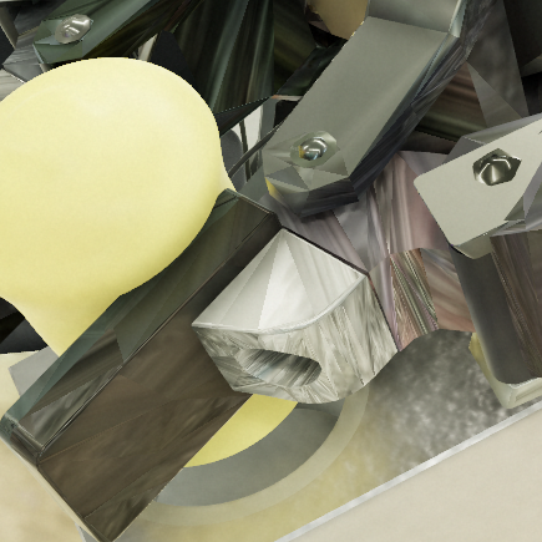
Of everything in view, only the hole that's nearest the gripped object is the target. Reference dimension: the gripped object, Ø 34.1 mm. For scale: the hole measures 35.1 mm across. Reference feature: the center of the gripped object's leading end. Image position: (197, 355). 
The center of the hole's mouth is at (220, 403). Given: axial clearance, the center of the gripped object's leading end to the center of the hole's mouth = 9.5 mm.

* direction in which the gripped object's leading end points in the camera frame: [0.42, 0.53, 0.74]

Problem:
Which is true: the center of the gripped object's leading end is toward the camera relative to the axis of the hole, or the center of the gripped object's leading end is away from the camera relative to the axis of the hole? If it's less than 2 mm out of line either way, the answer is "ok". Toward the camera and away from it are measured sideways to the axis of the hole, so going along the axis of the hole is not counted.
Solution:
ok

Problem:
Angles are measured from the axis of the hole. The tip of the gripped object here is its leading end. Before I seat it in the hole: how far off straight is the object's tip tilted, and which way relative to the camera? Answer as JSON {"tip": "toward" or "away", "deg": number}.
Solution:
{"tip": "away", "deg": 11}

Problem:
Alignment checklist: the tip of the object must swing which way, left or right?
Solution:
left

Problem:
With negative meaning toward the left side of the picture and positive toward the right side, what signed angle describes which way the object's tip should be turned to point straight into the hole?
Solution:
-5°
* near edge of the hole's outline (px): (261, 490)
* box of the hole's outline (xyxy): [102, 311, 346, 505]
